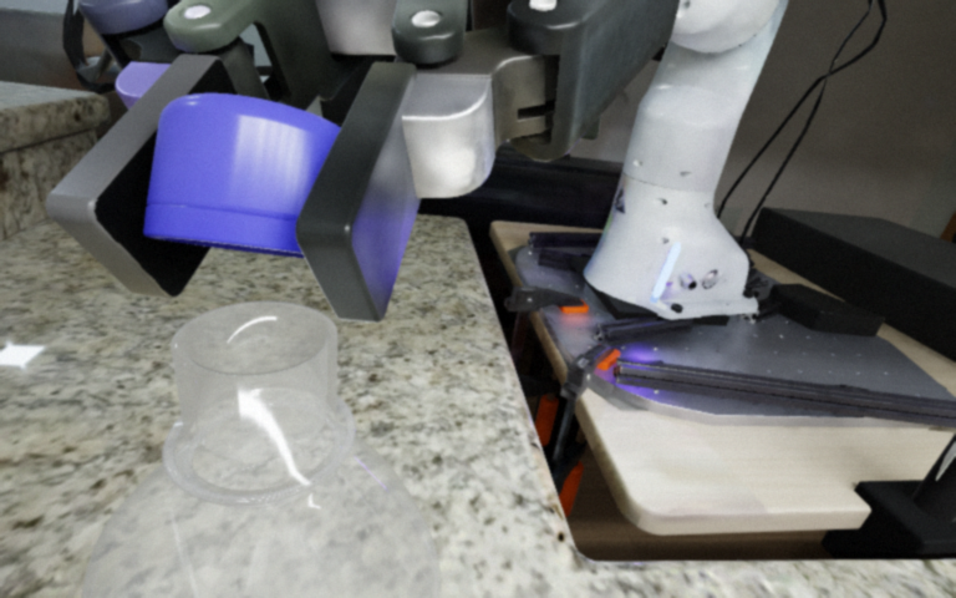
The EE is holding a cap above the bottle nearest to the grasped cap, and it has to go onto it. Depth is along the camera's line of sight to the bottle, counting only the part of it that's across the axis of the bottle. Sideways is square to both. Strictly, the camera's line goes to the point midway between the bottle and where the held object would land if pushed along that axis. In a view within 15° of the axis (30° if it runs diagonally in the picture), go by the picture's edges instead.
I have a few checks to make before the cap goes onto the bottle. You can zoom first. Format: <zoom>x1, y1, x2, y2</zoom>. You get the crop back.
<zoom>120, 70, 480, 430</zoom>
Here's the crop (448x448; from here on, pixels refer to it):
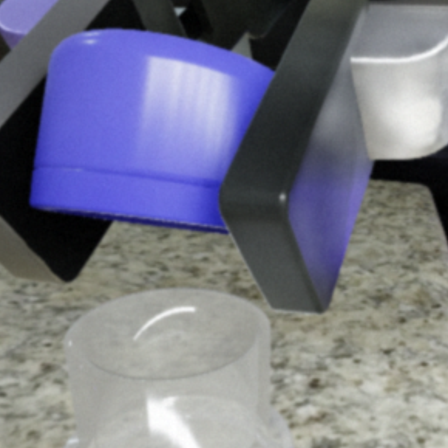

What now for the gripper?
Swing the cap's top 8.8° left and 23.6° towards the camera, pivoting on its lower end. Move the cap 2 mm towards the camera. Then guide it straight on.

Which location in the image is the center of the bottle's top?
[173, 330]

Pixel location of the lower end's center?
[171, 225]

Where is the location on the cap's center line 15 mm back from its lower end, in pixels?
[183, 106]

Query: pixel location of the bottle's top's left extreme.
[62, 339]

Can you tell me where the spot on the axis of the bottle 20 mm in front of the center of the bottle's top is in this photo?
[164, 187]

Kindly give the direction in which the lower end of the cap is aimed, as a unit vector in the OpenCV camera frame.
[-0.11, 0.99, 0.01]

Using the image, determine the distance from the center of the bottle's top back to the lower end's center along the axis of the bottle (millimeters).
14 mm

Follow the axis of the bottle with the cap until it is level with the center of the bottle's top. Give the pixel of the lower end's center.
[177, 324]

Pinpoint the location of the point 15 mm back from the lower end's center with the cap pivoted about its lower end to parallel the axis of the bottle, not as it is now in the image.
[163, 103]
